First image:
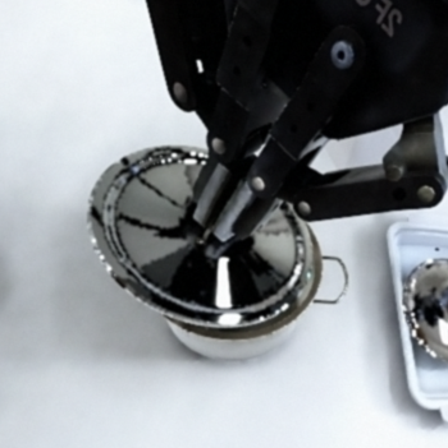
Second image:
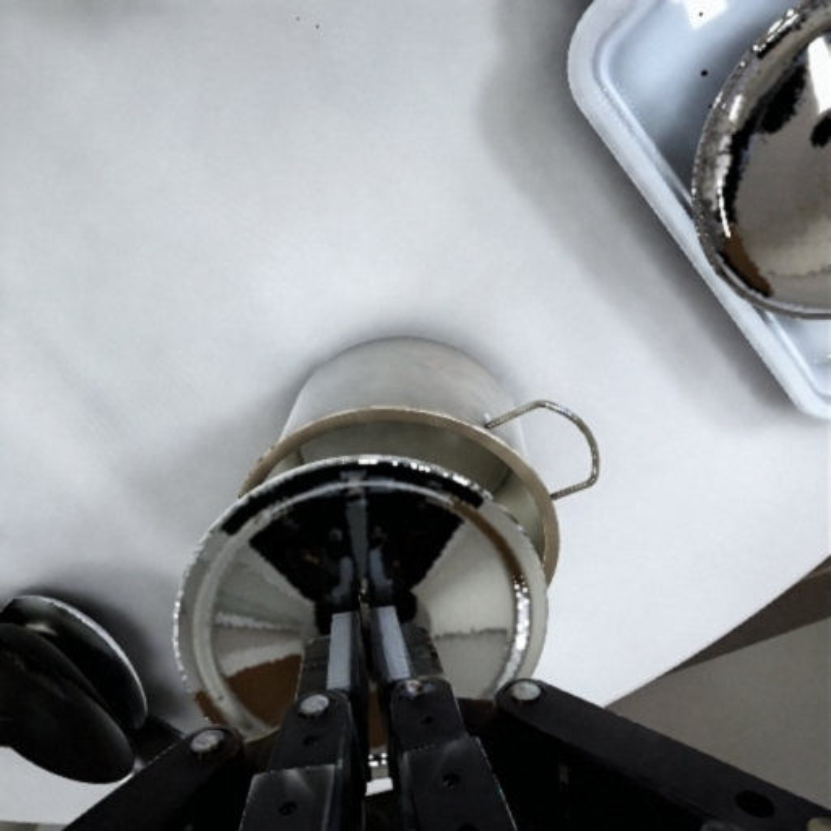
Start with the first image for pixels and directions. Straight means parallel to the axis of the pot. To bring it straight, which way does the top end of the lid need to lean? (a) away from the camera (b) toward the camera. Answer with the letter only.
b
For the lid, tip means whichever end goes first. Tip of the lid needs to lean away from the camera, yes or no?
Yes
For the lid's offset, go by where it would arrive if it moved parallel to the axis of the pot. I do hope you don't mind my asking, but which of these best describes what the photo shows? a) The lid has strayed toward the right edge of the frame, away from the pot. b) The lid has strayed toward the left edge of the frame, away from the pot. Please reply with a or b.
b
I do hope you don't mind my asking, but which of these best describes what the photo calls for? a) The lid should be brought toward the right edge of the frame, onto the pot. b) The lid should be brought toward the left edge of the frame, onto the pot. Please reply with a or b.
a
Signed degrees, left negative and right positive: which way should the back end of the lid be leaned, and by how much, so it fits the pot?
-14.4°
